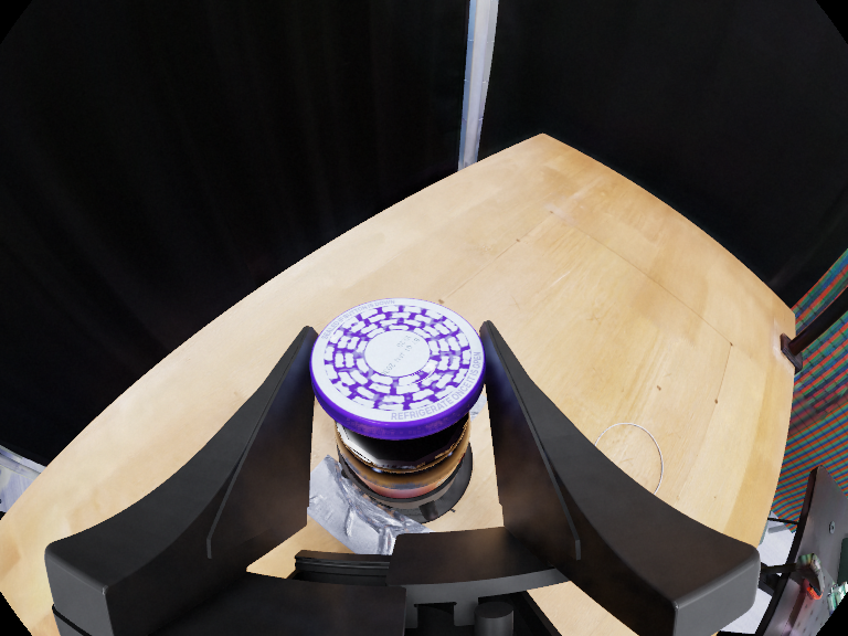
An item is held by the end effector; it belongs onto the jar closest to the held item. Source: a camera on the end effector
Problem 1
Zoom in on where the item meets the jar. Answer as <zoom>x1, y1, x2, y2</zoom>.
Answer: <zoom>210, 220, 500, 510</zoom>
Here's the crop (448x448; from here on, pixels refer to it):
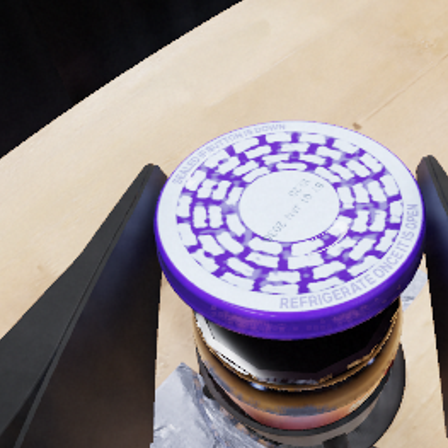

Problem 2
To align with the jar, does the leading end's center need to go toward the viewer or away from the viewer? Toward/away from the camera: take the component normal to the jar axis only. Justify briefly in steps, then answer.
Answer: Leading end at x=290, y=224, jar at x=293, y=274
Gap along the axis ≈ 20.2 mm
Pushed straight on, it lands at x=292, y=256
Its miss has a component of 18.1 px away from the viewer
Scale that way ≈ 3.32 px/mm
Offset = 18.1 / 3.32 = 5.5 mm
Answer: toward

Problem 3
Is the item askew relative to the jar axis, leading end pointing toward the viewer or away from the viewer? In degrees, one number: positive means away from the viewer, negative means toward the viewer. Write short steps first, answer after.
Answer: Leading end at x=290, y=224
10 mm back along its center line: x=288, y=195
If it were straight, that would be at x=288, y=204
The difference has a component of 10.4 px away from the viewer
At about 3.76 px/mm, that's 10.4 / 3.76 = 2.8 mm
Its top leans asin(2.8 / 10) = 16° that way, so its leading end points toward the viewer
Answer: -16

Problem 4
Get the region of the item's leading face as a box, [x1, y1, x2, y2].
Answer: [157, 140, 425, 341]

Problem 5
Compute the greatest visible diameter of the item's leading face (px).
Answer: 268 px

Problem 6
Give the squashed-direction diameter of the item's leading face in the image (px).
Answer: 200 px

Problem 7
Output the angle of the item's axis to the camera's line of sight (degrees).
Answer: 43 deg

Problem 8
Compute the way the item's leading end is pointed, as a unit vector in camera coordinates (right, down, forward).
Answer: [-0.02, 0.77, 0.64]

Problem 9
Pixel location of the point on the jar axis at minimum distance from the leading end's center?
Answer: x=291, y=244
